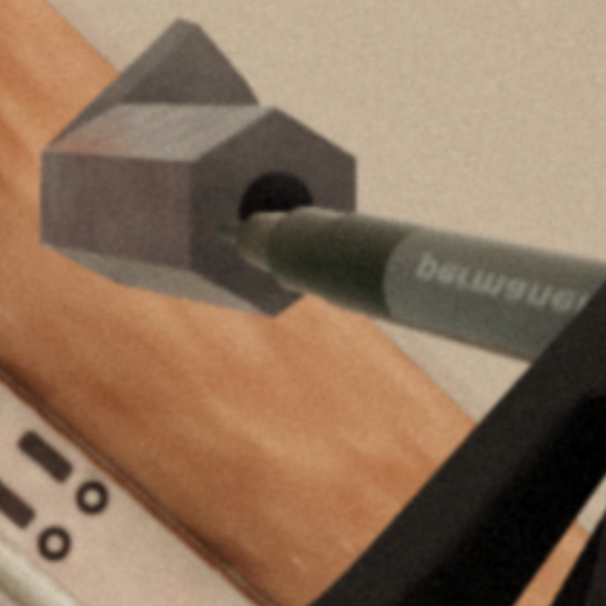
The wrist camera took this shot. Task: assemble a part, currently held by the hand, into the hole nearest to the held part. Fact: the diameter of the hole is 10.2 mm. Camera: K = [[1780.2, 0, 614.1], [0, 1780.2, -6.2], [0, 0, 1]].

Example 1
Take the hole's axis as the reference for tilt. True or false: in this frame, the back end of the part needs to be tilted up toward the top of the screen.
True

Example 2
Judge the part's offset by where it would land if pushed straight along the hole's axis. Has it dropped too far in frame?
Yes

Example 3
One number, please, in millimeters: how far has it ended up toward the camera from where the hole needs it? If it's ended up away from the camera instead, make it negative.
+9.6 mm
